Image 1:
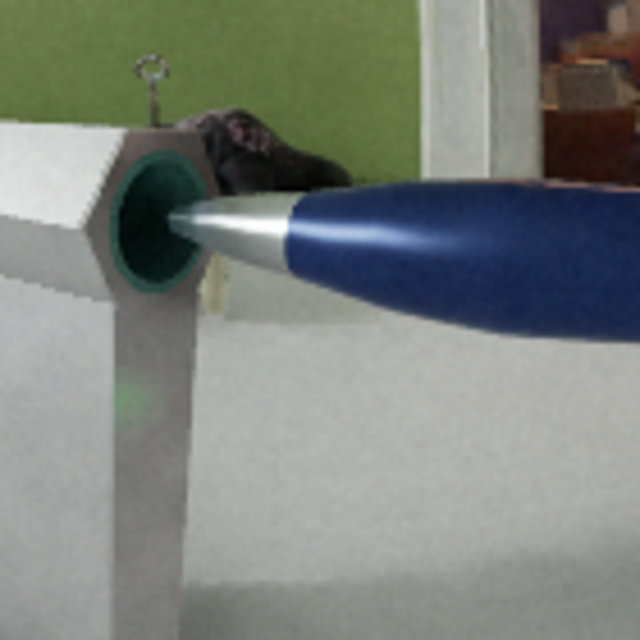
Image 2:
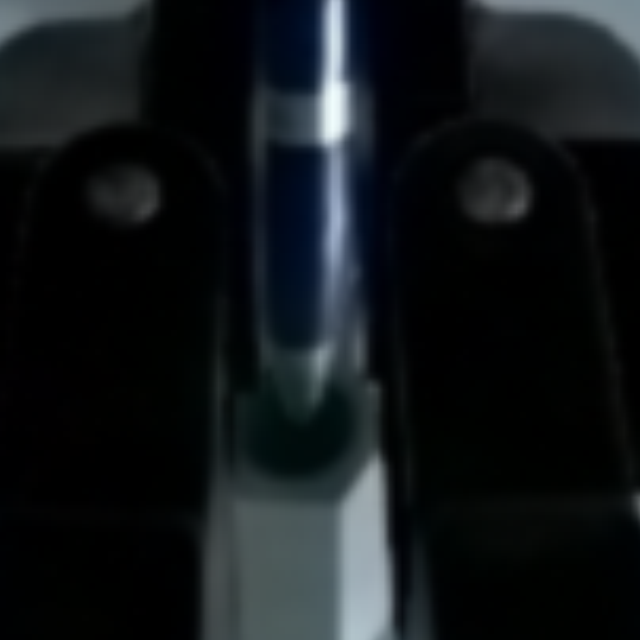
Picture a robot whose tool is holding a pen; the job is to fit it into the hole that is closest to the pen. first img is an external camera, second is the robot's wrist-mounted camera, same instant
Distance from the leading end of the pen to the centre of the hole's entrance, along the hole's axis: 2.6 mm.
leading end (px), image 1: [176, 219]
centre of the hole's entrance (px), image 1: [161, 222]
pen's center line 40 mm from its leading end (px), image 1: [608, 263]
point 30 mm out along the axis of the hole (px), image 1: [451, 256]
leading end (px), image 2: [300, 412]
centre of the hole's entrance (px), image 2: [294, 422]
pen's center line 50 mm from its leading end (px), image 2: [300, 58]
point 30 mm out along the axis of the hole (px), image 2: [290, 228]
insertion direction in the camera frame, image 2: [0.01, 0.78, 0.62]
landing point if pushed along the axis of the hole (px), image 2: [301, 427]
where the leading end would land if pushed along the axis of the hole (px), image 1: [156, 216]
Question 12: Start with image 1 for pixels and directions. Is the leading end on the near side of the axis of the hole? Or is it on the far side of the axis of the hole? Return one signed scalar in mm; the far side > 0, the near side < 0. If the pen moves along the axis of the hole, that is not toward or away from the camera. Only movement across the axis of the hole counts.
-1
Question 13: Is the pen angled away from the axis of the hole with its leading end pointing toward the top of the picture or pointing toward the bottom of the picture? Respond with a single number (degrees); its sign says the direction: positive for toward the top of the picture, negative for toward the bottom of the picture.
0
